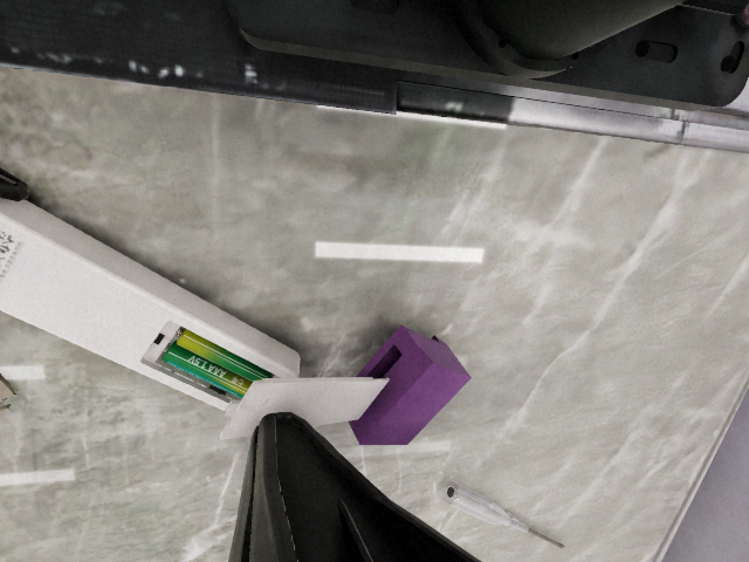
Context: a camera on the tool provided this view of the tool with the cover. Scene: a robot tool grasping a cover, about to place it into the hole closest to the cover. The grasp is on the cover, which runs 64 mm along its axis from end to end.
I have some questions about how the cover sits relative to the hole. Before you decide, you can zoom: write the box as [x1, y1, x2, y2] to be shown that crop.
[230, 262, 530, 562]
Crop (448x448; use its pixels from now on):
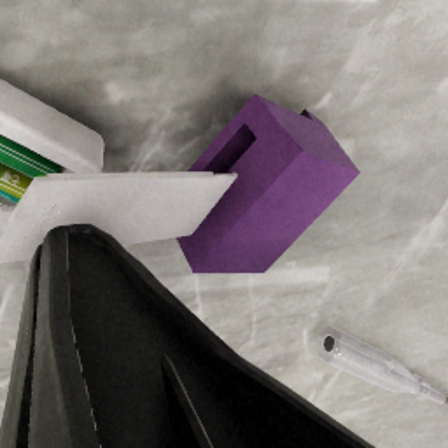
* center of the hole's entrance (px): (221, 164)
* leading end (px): (215, 203)
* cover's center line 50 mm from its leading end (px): (60, 217)
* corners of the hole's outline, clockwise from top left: (245, 122), (257, 138), (197, 205), (187, 188)
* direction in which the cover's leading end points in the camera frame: [0.65, 0.21, 0.73]
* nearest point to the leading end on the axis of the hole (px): (215, 162)
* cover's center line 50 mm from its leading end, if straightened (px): (69, 180)
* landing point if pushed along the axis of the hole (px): (220, 204)
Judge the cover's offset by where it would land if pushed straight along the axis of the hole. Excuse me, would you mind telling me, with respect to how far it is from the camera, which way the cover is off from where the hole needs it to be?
Too near the camera
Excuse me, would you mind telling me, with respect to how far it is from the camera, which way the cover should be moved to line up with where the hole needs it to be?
Farther from the camera
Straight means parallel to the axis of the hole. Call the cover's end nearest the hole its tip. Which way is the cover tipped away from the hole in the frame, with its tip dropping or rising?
rising
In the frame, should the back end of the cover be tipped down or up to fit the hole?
up
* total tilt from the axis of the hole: 8.6 deg
